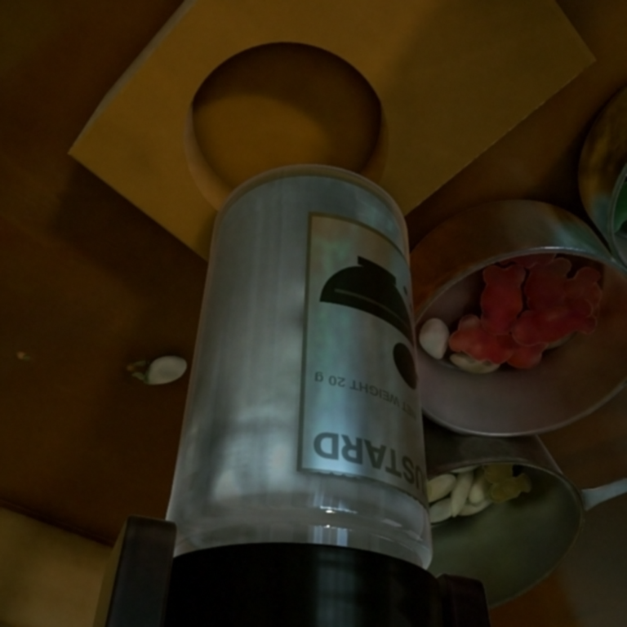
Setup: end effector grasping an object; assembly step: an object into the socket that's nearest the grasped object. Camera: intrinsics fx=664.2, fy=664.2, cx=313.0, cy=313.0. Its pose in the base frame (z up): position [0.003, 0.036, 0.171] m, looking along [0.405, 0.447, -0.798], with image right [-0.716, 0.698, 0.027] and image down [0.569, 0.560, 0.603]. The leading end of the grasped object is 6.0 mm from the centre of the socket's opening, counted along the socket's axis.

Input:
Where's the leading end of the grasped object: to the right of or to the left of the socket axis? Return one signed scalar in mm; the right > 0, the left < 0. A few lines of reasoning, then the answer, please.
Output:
Leading end at [310, 233], socket at [286, 148]
Gap along the axis ≈ 6.0 mm
Pushed straight in, it lands at [310, 221]
Its miss has a component of 21.5 px to the right
Scale that way ≈ 4.4 px/mm
Offset = 21.5 / 4.4 = 4.9 mm
=> +4.9

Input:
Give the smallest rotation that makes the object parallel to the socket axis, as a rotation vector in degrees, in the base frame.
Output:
[9, -13, 0]

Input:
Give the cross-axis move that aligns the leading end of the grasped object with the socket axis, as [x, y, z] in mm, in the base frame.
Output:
[-9.0, -16.5, 0.0]

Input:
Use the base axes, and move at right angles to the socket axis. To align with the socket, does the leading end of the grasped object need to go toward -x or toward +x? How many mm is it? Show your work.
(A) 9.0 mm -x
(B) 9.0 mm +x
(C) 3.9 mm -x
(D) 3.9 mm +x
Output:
Move to the right ≈ -4.9 mm, along [-0.72, 0.69, 0.00]
Move away from the viewer ≈ -18.1 mm, along [0.69, 0.72, 0.00]
x: -4.9 × -0.72 + -18.1 × 0.69 = -9.0 mm
=> A

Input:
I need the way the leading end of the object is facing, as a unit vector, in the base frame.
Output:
[-0.23, -0.16, -0.96]

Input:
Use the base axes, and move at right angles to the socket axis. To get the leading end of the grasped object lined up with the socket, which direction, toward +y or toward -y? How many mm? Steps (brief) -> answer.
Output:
Move to the right ≈ -4.9 mm, along [-0.72, 0.69, 0.00]
Move away from the viewer ≈ -18.1 mm, along [0.69, 0.72, 0.00]
y: -4.9 × 0.69 + -18.1 × 0.72 = -16.4 mm
=> -y, 16.4 mm

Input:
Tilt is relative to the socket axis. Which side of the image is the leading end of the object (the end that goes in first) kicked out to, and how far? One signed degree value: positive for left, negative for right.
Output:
-3°

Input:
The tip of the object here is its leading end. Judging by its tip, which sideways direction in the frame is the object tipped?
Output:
Right

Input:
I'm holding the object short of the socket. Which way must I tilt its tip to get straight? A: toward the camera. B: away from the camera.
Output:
B

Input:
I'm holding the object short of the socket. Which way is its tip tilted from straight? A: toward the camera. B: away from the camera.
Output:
A

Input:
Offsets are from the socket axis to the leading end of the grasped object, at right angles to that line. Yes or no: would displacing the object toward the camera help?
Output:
Yes
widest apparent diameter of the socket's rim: 205 px
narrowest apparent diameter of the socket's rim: 194 px
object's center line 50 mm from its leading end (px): [302, 431]
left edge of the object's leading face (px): [216, 231]
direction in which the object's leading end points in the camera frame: [0.03, -0.80, 0.60]
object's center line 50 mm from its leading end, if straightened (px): [318, 384]
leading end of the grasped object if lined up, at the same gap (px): [286, 159]
